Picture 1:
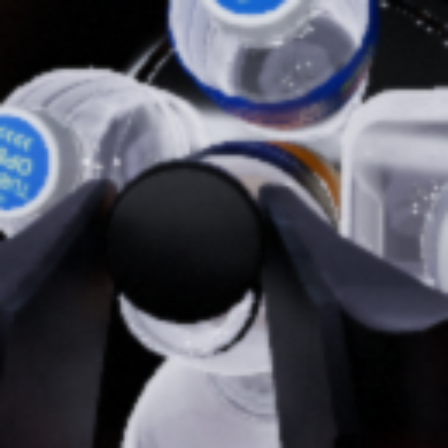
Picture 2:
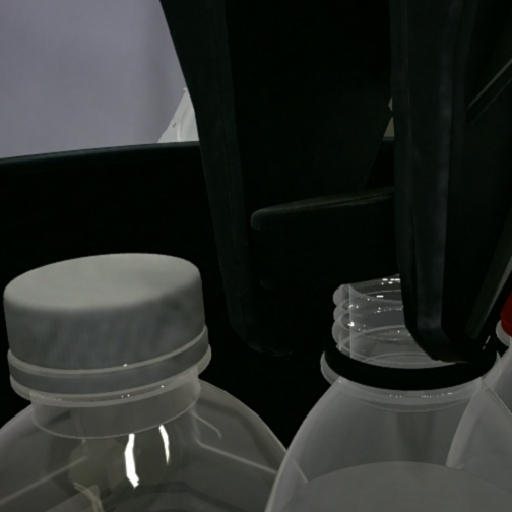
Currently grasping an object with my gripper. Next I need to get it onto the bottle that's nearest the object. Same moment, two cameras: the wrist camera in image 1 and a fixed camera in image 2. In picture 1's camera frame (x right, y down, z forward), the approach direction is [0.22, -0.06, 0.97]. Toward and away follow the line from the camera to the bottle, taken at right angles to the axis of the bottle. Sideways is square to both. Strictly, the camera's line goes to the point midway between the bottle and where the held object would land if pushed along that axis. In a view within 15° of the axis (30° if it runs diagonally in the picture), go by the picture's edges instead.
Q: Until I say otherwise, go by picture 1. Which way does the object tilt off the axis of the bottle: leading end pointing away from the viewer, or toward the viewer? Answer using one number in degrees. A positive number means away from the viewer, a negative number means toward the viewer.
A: 9

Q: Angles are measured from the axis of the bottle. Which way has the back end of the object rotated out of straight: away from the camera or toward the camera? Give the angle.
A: Toward the camera, 9°

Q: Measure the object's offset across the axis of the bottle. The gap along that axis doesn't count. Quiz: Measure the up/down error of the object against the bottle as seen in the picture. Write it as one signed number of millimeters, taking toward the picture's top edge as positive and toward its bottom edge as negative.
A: +9.8 mm

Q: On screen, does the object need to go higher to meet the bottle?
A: No

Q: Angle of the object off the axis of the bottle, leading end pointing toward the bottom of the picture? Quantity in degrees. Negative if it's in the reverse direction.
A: -8

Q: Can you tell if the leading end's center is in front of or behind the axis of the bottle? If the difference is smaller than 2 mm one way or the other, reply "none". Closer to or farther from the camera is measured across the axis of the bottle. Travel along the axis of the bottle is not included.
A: in front

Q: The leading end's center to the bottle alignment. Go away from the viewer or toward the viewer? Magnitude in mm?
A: 9.4 mm away
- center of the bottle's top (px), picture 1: [177, 298]
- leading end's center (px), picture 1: [185, 235]
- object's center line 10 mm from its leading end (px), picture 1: [184, 243]
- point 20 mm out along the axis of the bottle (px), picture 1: [150, 318]
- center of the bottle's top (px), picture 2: [411, 279]
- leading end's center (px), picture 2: [354, 268]
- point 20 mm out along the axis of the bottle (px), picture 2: [411, 166]
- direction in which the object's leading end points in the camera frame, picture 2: [0.15, 0.98, 0.13]
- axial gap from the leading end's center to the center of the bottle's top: 5.2 mm
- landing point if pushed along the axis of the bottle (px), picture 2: [354, 298]
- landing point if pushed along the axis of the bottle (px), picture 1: [191, 233]
